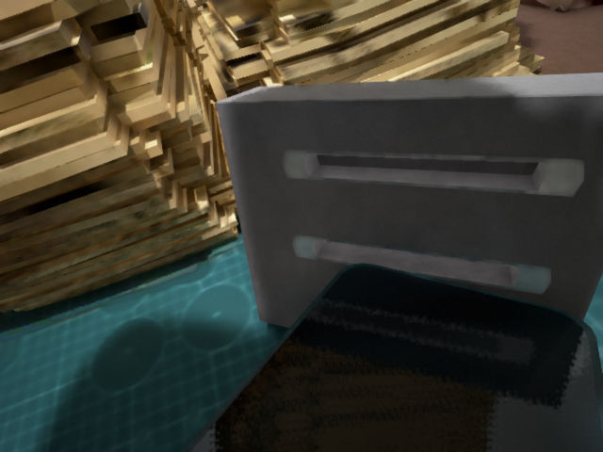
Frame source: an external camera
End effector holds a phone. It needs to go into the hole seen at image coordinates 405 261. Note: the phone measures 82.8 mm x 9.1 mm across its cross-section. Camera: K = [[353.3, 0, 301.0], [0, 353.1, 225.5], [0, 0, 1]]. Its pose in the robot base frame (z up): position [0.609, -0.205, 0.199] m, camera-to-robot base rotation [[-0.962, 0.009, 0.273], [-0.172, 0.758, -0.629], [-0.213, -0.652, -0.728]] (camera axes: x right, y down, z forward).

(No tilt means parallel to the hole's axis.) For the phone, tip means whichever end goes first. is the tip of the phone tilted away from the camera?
yes
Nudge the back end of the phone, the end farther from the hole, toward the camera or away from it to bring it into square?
Away from it
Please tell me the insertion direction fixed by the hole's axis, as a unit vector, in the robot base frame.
[-0.15, -0.93, -0.34]
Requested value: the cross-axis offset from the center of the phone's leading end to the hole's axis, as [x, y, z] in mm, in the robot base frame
[18.5, -3.0, 0.1]
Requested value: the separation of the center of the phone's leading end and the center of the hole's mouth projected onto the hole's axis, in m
0.015 m
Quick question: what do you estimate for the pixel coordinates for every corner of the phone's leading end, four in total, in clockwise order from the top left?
(362, 260), (572, 309), (565, 330), (362, 277)
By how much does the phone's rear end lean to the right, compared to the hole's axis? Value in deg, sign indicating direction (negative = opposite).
-9
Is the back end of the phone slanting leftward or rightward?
It slants leftward.
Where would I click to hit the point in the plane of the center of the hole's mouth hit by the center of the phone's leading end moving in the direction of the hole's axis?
(453, 268)
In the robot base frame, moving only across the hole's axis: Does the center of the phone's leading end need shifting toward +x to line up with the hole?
Yes
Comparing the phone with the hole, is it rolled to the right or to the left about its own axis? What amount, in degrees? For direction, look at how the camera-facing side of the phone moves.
0°
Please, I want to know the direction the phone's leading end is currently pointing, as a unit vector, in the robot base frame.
[-0.30, -0.87, -0.40]
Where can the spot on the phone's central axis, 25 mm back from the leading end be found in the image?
(436, 334)
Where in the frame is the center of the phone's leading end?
(451, 291)
